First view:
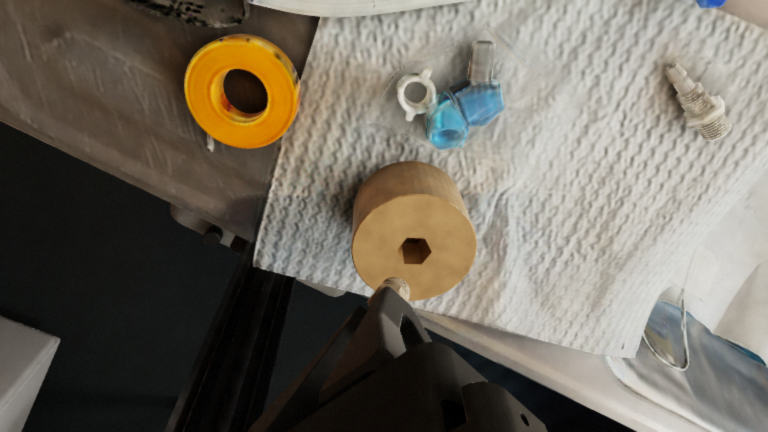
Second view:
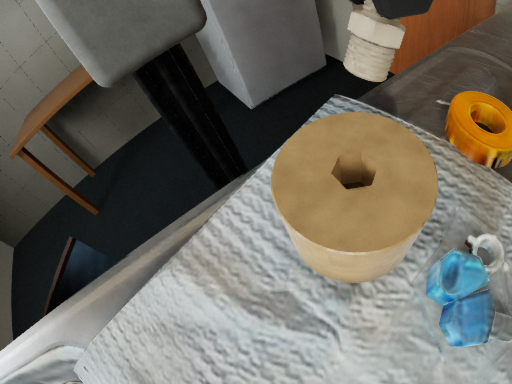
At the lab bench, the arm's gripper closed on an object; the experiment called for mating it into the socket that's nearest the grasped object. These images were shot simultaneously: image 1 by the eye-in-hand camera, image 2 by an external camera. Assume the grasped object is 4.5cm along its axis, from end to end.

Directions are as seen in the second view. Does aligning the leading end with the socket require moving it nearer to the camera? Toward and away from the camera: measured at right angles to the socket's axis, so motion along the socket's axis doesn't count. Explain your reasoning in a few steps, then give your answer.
The second view: leading end at (364, 71), socket at (354, 169)
The first view: leading end at (395, 291), socket at (414, 251)
Let g be the gap along the axis, d the offset away from the second view's camera, and s the offset to the right in the second view
s ≈ 3.5 mm
In the second view it looks 28.6 mm out along the axis: 0.59 g + 0.81 d - 0.03 s = 28.6
In the first view it looks -10.9 mm across the axis (right is positive): -1.0 d - 0.04 s = -10.9
Solving: g = 33.9 mm, d = 10.8 mm
=> Yes

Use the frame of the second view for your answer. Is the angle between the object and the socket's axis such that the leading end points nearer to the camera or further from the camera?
Nearer

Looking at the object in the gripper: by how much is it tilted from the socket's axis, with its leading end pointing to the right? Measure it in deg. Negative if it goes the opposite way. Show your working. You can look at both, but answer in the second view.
Leading end at (364, 71)
10 mm back along its center line: (374, 40)
If it were straight, that would be at (362, 41)
The difference has a component of 11.6 px to the right
At about 3.61 px/mm, that's 11.6 / 3.61 = 3.2 mm
Its tail end leans asin(3.2 / 10) = 19° that way, so its leading end points to the left
=> -19
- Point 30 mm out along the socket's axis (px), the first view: (420, 287)
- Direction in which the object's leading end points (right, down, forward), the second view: [-0.07, 0.63, 0.78]
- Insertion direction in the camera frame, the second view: [0.30, 0.52, 0.80]
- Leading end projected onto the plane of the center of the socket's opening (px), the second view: (364, 147)
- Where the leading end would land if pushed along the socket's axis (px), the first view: (391, 249)
